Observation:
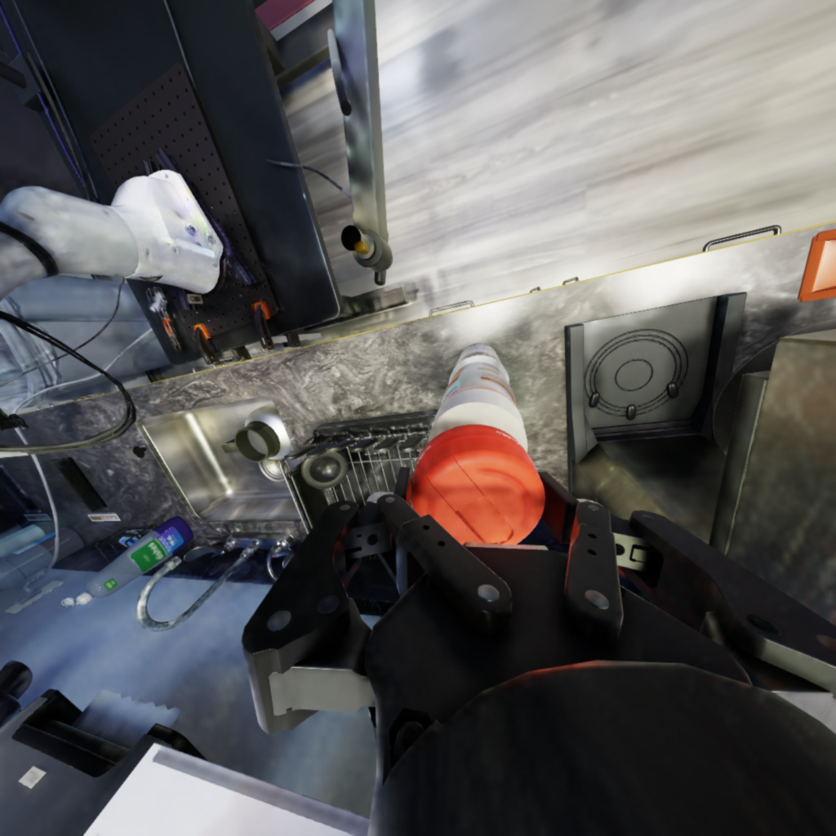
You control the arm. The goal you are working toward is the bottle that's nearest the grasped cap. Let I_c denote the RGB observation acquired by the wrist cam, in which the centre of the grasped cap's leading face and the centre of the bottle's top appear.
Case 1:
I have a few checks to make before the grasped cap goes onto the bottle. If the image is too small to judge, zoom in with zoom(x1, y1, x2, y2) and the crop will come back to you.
zoom(350, 340, 560, 550)
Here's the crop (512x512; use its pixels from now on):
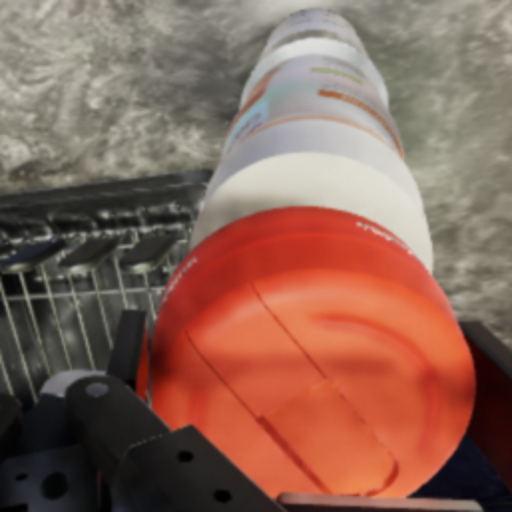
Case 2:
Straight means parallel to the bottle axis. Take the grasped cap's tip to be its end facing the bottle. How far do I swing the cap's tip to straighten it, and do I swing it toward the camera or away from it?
3°, away from the camera
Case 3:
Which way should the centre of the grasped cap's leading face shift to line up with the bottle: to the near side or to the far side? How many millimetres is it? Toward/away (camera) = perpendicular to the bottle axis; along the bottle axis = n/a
Near side, 12.8 mm
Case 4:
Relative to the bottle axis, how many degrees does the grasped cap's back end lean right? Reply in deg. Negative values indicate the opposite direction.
10
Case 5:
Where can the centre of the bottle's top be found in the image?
(304, 269)
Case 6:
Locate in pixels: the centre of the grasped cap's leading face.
(291, 332)
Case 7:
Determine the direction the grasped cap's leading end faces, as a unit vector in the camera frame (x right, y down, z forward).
[0.03, -0.41, 0.91]
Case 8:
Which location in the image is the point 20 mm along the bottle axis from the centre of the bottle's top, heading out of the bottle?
(303, 307)
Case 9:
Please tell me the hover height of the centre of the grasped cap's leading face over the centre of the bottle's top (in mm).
12.1 mm
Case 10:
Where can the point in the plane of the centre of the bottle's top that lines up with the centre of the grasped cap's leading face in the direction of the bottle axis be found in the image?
(292, 308)
